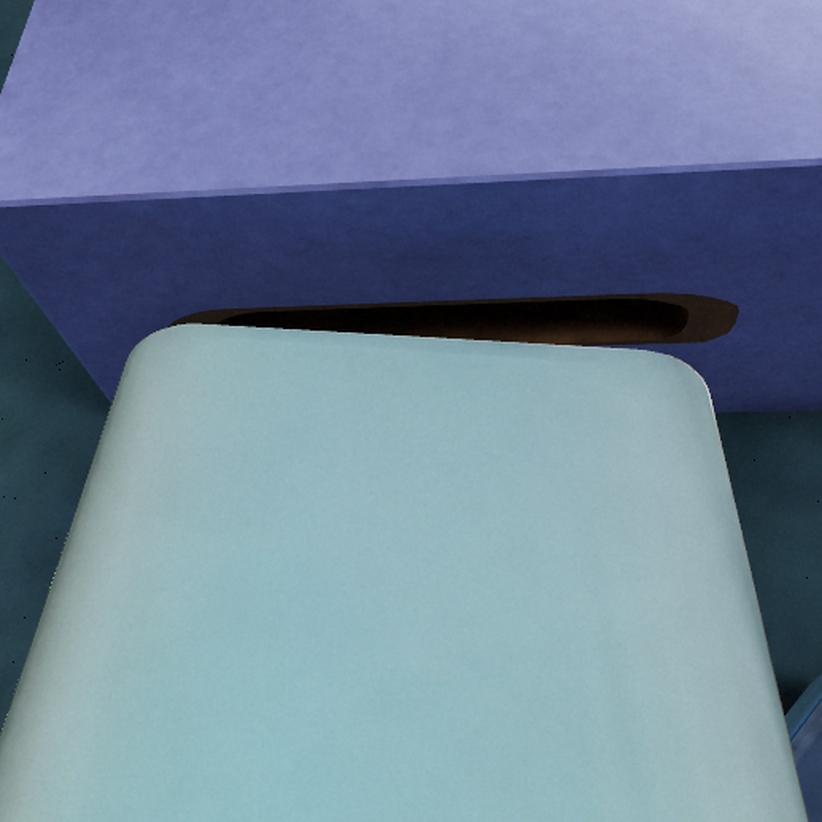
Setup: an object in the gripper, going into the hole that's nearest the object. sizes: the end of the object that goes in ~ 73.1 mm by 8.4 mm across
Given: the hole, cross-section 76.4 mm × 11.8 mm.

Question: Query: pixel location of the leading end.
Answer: (417, 345)
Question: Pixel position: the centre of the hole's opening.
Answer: (444, 326)
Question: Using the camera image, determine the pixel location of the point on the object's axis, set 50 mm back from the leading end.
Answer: (405, 720)
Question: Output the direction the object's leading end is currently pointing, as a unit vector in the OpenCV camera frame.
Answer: [0.03, -0.73, 0.69]
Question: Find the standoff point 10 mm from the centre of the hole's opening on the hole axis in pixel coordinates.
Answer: (443, 379)
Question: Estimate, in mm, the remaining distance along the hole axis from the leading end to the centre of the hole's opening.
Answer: 19.6 mm
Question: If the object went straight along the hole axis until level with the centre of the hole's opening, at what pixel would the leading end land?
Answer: (422, 228)
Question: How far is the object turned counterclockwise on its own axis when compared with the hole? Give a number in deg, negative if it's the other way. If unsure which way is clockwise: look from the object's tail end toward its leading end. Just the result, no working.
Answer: -9
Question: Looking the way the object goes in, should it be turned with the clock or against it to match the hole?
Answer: Against it
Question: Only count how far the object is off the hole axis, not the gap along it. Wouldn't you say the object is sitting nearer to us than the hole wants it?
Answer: Yes
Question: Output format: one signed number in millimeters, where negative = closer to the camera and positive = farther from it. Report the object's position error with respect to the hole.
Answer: -24.2
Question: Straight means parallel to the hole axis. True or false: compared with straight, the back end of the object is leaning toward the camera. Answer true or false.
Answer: true
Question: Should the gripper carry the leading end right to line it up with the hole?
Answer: Yes
